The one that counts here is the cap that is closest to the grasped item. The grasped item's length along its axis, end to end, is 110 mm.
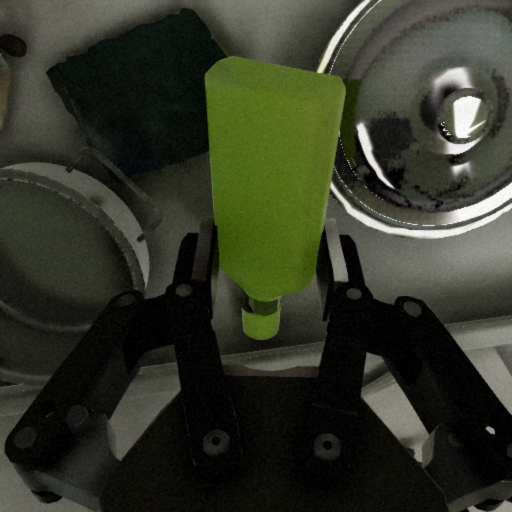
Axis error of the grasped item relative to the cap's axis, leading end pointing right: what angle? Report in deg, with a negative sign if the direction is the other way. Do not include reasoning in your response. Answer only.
-1
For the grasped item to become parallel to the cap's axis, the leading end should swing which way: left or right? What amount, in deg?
1 deg right
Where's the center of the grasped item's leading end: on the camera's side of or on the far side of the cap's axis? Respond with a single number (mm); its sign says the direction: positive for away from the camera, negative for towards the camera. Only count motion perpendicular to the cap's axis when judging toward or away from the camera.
-5.5
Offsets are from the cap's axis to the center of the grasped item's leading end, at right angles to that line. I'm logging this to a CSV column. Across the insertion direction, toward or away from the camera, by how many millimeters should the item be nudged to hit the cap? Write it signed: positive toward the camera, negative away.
-5.5
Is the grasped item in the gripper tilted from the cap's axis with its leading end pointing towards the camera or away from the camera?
Away
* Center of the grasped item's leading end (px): [264, 303]
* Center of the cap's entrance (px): [261, 302]
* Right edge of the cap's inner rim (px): [278, 302]
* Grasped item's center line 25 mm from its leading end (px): [266, 267]
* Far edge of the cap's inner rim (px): [261, 291]
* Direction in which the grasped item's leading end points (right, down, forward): [-0.01, 0.68, 0.73]
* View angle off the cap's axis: 48 deg
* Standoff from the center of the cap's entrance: 4.3 mm
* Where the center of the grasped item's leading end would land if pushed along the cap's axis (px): [264, 310]
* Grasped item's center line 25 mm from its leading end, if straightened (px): [265, 260]
